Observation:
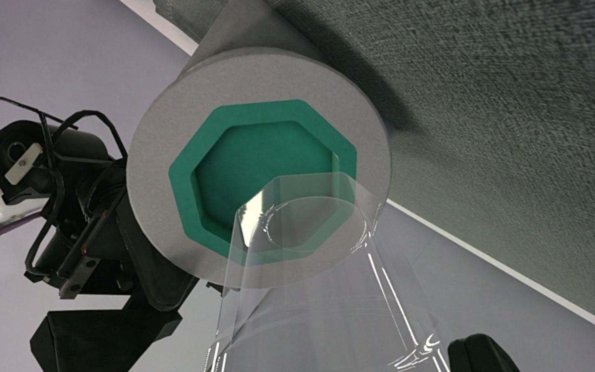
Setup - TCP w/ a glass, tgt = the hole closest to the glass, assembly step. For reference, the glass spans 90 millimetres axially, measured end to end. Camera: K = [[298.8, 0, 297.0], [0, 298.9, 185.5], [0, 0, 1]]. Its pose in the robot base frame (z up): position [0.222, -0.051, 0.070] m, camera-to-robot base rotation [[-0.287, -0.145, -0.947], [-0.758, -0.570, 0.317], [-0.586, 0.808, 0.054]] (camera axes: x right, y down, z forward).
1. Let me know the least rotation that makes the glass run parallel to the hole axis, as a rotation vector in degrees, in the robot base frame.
[9, 12, 7]
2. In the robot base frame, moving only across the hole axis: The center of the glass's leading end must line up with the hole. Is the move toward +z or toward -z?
+z
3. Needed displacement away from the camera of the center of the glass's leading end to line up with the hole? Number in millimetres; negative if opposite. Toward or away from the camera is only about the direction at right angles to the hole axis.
-12
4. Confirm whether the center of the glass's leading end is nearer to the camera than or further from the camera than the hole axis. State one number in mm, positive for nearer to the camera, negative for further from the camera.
-12
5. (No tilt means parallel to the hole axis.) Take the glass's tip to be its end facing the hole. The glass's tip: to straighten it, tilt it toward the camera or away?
Away, by 15°.
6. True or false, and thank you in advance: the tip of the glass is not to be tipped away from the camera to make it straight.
False
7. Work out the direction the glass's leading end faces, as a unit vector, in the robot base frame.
[-0.56, 0.69, -0.47]
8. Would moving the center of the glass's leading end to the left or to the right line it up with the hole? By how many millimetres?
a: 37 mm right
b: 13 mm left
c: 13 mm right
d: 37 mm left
b
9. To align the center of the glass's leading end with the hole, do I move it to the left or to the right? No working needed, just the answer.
left
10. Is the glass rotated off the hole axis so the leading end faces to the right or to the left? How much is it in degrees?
right, 8 degrees
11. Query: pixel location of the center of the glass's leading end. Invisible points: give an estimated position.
(308, 224)
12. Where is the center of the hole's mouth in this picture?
(269, 193)
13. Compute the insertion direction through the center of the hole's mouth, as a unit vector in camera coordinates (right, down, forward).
[-0.17, -0.45, 0.88]
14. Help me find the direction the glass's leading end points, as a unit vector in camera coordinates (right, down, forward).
[-0.09, -0.69, 0.72]
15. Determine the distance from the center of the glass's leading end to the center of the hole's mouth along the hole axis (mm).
16 mm
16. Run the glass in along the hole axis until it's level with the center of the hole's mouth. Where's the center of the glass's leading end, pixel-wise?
(302, 206)
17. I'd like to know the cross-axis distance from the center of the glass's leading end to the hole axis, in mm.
18 mm
